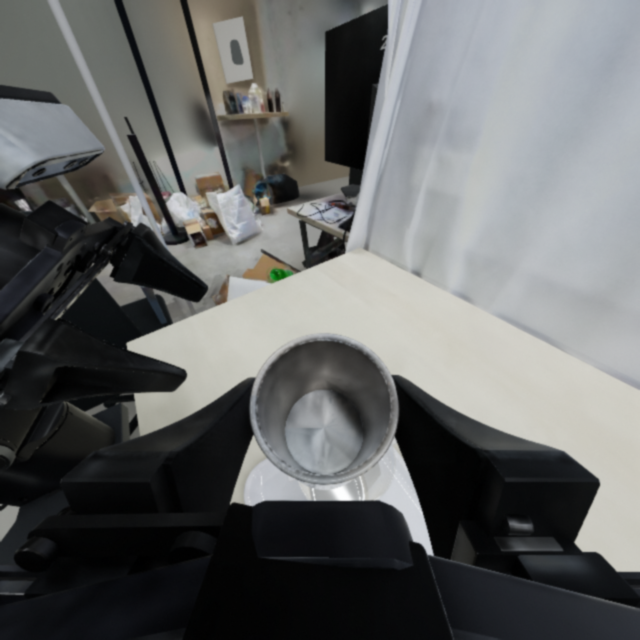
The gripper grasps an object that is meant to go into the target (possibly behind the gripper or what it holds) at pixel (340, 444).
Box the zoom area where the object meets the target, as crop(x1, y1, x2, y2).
crop(180, 290, 430, 540)
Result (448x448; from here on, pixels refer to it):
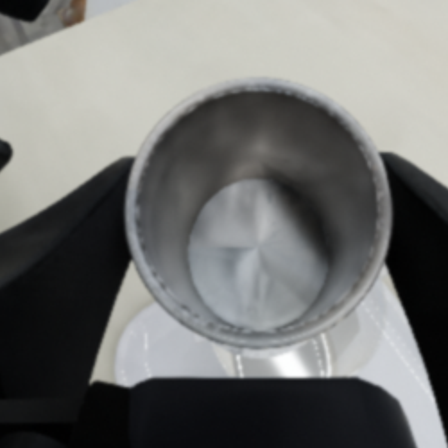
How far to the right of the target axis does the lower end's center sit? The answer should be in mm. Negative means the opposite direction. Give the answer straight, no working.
-12.9
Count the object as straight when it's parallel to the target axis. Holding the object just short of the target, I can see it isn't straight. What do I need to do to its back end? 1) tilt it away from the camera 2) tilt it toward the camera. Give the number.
1
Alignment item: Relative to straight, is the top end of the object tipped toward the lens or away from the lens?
The top end is tipped 7.9° toward the lens.
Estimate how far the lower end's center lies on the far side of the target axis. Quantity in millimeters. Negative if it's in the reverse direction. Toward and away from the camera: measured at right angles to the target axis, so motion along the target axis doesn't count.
4.2
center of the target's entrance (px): (288, 276)
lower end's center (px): (258, 254)
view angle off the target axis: 17.5°
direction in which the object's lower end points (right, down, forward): [0.02, 0.62, 0.79]
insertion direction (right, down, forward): [0.03, 0.72, 0.69]
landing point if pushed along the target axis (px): (258, 263)
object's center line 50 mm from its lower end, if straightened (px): (256, 197)
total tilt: 8.0°
